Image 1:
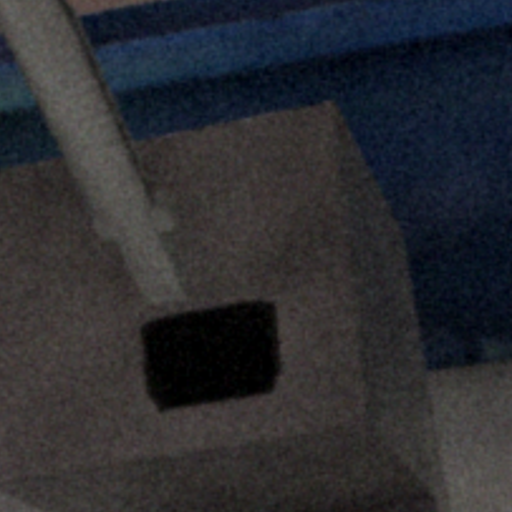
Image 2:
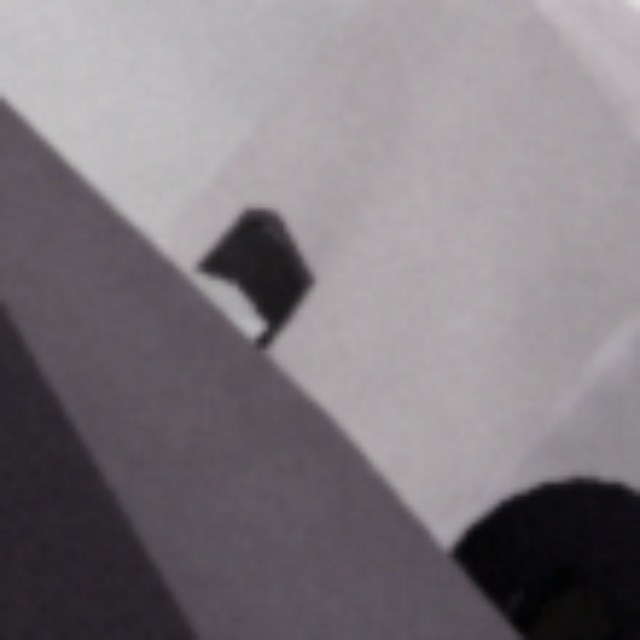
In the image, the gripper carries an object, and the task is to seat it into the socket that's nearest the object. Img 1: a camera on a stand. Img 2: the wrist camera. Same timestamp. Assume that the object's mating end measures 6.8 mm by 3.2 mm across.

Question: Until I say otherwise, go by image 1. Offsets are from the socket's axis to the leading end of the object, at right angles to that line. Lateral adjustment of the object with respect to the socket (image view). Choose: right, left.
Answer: Right

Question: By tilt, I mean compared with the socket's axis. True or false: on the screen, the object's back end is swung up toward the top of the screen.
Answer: True

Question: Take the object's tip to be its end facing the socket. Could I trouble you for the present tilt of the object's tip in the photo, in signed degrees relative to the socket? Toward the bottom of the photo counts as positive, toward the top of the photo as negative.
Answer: +23.5°

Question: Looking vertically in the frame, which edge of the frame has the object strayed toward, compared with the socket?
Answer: The top edge
